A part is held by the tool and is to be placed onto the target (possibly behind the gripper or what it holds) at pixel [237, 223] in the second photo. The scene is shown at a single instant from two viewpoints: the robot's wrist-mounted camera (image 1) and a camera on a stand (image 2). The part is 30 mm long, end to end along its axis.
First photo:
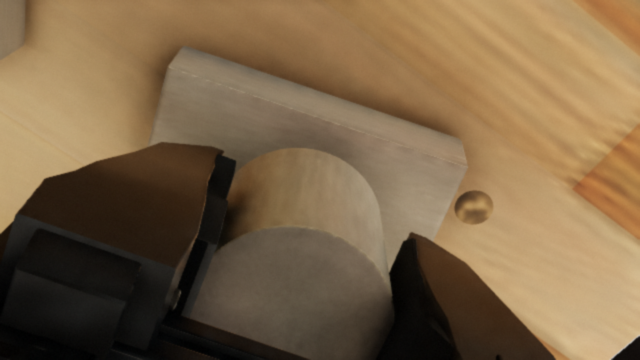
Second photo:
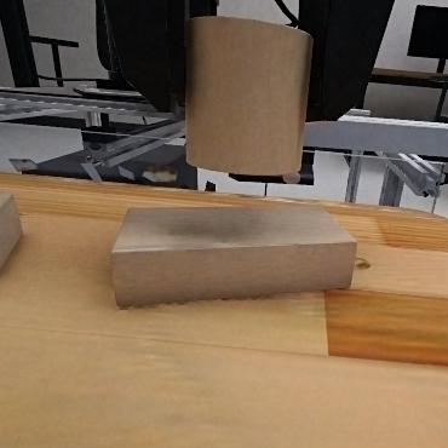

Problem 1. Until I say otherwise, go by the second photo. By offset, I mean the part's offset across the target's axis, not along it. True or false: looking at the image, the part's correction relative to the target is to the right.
False
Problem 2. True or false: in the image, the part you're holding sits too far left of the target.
False
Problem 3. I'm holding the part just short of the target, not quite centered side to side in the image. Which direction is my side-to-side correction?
Leftward.
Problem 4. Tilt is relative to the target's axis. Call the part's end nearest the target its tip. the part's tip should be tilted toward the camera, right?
no
